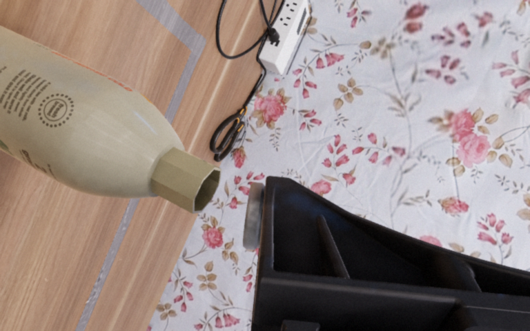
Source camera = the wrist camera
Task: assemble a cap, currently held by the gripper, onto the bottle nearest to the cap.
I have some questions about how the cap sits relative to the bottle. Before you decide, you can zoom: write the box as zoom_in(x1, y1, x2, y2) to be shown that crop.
zoom_in(160, 110, 300, 250)
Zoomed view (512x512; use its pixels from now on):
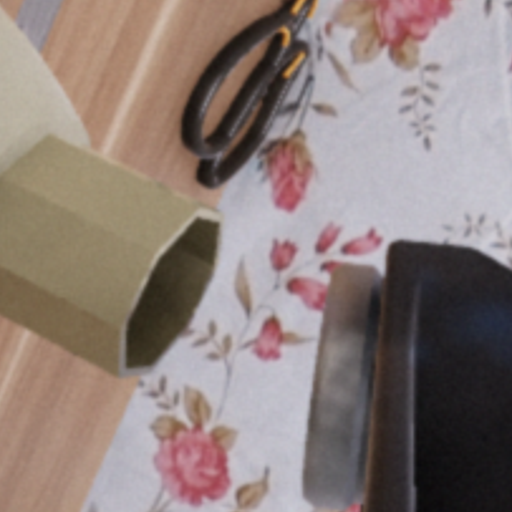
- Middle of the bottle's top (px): (173, 293)
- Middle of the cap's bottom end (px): (318, 381)
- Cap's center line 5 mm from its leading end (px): (354, 386)
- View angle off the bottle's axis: 71°
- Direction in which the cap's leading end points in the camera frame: [-0.99, -0.12, 0.02]

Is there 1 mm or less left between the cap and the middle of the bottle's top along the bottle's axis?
No
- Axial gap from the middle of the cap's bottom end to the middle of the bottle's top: 24.4 mm
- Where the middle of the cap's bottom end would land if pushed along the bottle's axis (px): (168, 304)

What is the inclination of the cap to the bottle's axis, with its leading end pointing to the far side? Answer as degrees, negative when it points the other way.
-8

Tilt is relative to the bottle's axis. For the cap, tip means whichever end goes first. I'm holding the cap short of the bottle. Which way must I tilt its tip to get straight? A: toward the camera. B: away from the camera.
B
